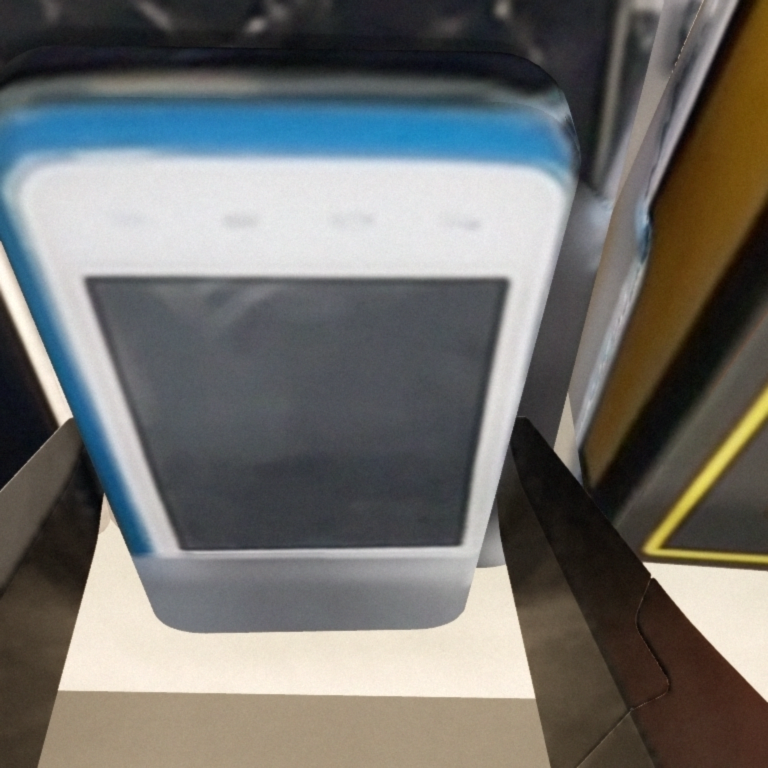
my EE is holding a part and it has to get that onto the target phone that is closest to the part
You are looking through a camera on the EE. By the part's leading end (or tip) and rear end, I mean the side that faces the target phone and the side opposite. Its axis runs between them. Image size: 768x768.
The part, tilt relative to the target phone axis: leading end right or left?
left
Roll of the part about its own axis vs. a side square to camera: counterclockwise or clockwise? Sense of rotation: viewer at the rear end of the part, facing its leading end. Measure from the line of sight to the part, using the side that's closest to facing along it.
counterclockwise
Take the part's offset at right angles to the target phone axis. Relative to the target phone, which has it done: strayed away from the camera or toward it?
away
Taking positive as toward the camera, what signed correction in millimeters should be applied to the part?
+9.1 mm
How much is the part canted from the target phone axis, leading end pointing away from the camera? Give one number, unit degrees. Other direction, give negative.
0
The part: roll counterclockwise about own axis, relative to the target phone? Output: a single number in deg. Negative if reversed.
-3
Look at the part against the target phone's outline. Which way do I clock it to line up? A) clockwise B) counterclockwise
B
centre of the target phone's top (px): [326, 362]
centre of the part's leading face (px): [302, 411]
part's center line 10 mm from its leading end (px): [300, 465]
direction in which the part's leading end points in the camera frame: [-0.03, -0.78, 0.62]
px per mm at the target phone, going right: 6.6
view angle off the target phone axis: 50 deg
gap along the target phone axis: 2.6 mm
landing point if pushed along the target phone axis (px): [303, 398]
